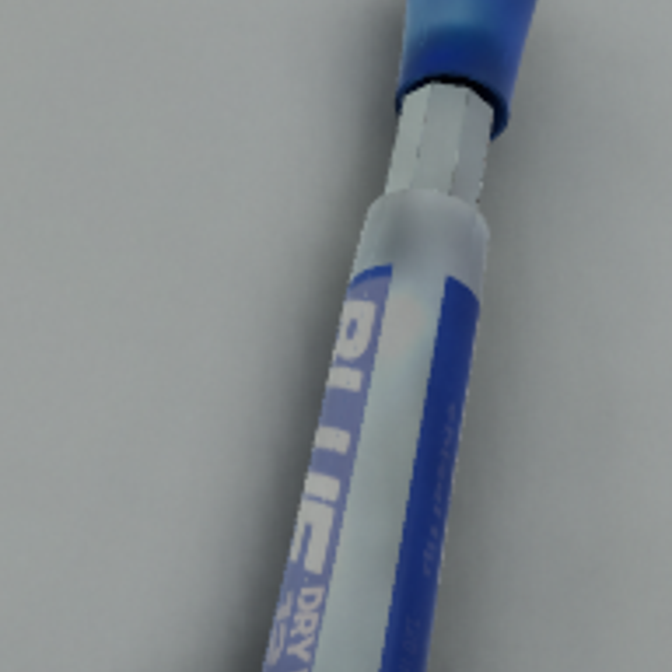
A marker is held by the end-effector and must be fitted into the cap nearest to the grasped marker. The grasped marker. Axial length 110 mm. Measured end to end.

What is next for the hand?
It's lined up and straight, so slide it straight in.
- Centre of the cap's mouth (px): (451, 110)
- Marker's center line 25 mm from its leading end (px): (419, 265)
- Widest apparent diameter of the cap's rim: 105 px
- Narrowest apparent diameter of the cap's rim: 69 px
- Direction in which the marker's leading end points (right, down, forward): [0.16, -0.86, 0.49]
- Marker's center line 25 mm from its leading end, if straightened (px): (421, 265)
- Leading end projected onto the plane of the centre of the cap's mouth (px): (448, 111)
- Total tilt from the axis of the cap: 1°
